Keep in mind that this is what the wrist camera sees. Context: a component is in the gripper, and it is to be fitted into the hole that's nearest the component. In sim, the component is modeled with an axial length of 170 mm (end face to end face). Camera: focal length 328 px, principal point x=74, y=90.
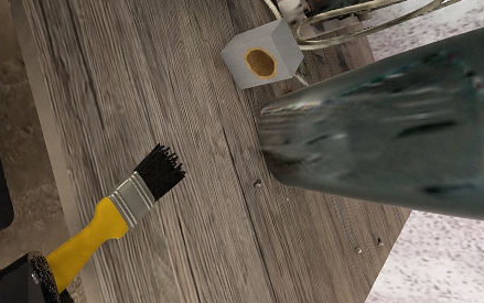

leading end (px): x=172, y=158
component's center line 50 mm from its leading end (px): x=124, y=205
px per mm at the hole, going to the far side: 0.9
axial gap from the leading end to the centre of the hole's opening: 176.0 mm
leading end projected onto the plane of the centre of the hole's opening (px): x=255, y=50
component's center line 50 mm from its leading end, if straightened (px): x=133, y=209

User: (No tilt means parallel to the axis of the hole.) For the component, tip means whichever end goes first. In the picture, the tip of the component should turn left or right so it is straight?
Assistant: left

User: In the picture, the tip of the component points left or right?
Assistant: right

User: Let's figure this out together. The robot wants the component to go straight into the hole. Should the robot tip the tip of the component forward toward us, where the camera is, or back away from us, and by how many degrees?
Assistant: Back away from us, 7 degrees.

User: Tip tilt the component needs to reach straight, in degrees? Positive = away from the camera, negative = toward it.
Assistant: +7°

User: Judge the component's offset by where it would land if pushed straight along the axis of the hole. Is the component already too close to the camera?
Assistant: Yes

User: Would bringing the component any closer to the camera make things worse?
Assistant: Yes

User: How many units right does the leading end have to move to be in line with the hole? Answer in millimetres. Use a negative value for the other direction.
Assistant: 11.0

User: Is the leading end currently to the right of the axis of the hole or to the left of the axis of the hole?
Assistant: left
